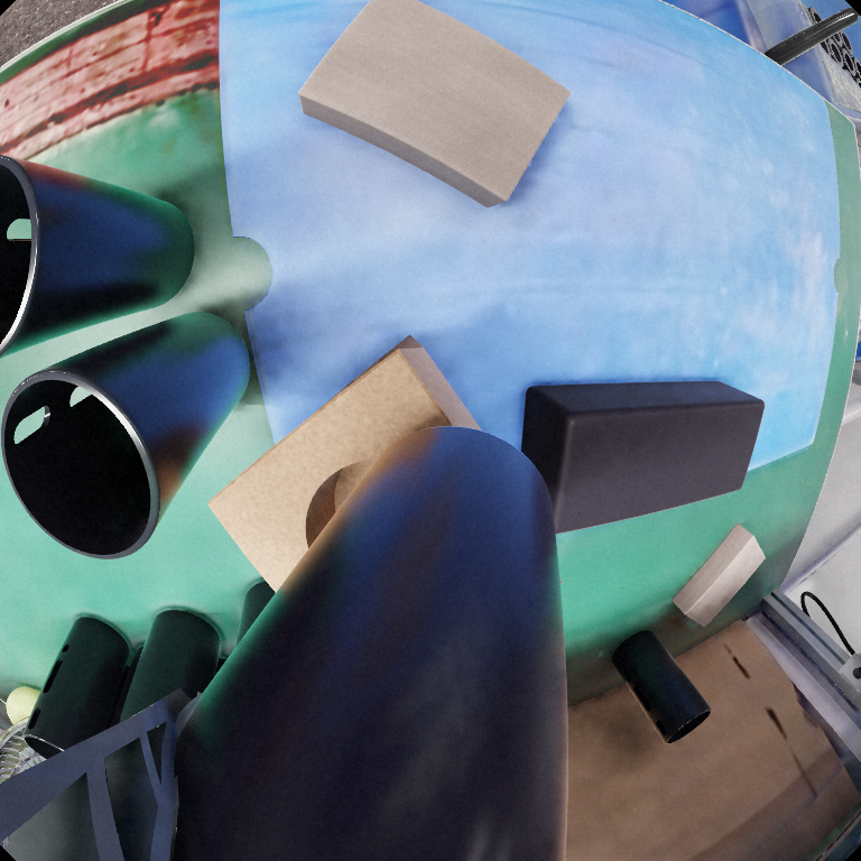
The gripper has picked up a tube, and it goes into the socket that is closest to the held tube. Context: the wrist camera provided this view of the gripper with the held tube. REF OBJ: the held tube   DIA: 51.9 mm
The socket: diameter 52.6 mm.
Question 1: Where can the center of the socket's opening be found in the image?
[387, 543]

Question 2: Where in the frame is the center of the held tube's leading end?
[455, 516]

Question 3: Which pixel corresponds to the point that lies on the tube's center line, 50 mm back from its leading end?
[411, 664]

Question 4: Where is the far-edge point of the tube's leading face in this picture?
[430, 582]

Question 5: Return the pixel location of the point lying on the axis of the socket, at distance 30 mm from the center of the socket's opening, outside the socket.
[360, 600]

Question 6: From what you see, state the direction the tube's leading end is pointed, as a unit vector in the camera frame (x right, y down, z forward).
[0.20, -0.35, 0.92]

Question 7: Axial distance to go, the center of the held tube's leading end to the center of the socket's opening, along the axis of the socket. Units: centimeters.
0.57 cm

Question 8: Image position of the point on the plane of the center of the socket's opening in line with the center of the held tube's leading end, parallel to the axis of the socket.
[456, 508]

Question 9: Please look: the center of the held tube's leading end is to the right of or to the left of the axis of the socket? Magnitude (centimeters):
Right, 1.58 cm

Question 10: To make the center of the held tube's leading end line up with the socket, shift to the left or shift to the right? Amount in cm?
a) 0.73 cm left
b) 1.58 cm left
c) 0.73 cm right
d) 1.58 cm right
b

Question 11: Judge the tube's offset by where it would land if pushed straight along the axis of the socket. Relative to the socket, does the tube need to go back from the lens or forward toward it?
Back from the lens, 18.1 mm.

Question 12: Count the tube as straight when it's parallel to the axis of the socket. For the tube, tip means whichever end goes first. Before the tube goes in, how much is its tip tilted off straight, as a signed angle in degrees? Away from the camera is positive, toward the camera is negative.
-10°

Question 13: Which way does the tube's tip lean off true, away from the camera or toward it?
Toward

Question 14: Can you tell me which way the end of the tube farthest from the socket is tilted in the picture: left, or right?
Left

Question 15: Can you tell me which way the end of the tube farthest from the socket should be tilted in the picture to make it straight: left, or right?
Right
